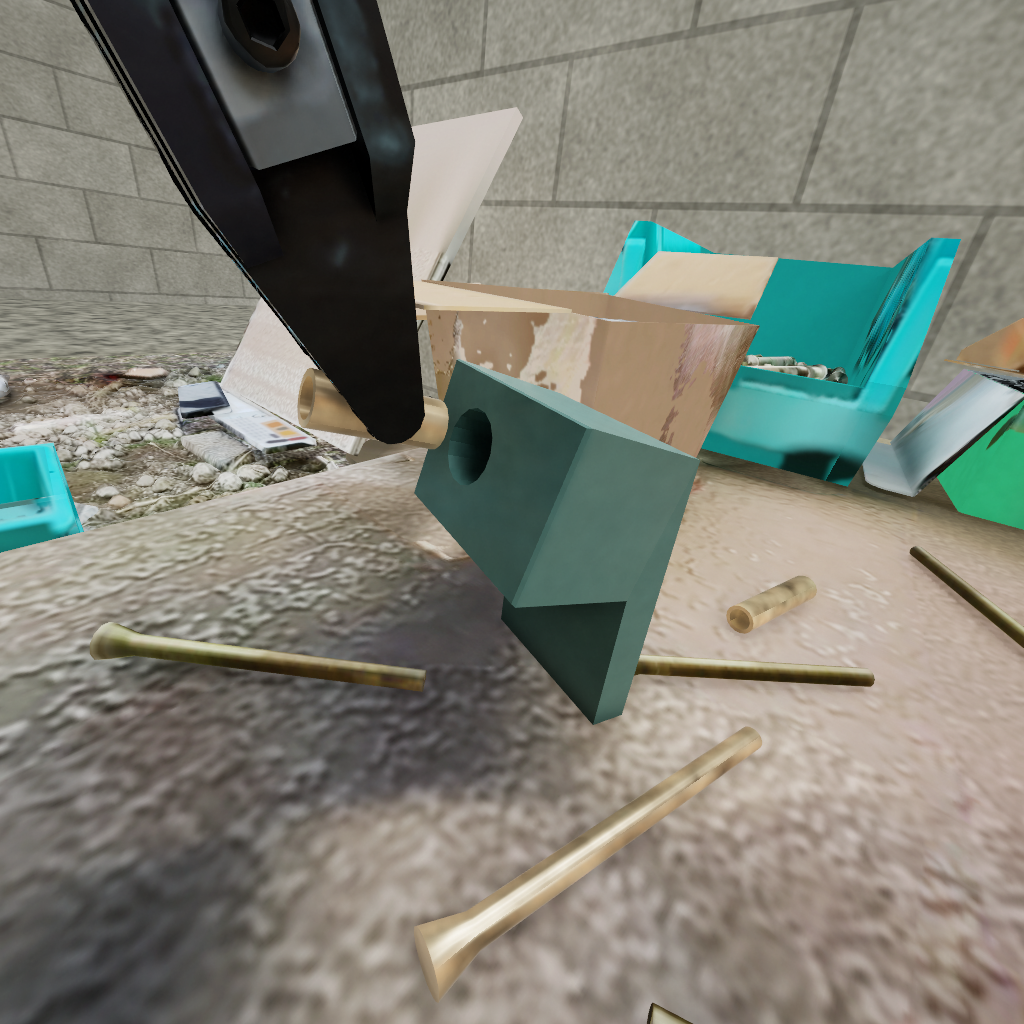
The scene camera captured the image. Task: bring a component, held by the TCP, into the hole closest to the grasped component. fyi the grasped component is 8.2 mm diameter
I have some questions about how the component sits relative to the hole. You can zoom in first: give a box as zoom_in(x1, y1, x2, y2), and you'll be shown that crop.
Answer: zoom_in(250, 270, 520, 540)
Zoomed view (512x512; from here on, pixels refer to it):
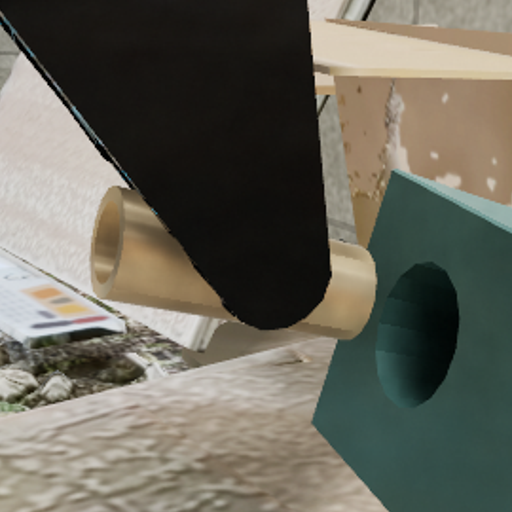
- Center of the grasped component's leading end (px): [351, 293]
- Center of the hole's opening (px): [414, 335]
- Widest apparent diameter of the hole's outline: 147 px
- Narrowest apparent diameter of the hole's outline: 79 px
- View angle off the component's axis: 60.9 deg
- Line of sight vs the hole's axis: 57.2 deg
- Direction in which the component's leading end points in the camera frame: [0.77, 0.06, 0.64]
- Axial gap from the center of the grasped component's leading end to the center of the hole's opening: 7.5 mm
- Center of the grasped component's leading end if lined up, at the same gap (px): [344, 321]
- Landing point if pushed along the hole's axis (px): [421, 309]
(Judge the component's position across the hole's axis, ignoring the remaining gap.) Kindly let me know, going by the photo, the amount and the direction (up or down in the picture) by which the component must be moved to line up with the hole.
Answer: Down, 2.5 mm
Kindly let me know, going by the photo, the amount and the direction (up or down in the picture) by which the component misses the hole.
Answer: Up, 2.5 mm
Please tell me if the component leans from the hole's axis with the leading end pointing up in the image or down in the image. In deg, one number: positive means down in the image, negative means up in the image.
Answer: -1.0
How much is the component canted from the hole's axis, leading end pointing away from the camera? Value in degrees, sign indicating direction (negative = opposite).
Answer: 0.6
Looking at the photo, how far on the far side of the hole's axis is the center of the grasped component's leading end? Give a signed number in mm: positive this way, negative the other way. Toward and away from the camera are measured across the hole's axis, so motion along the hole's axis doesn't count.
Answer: -0.2
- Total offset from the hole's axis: 2.5 mm
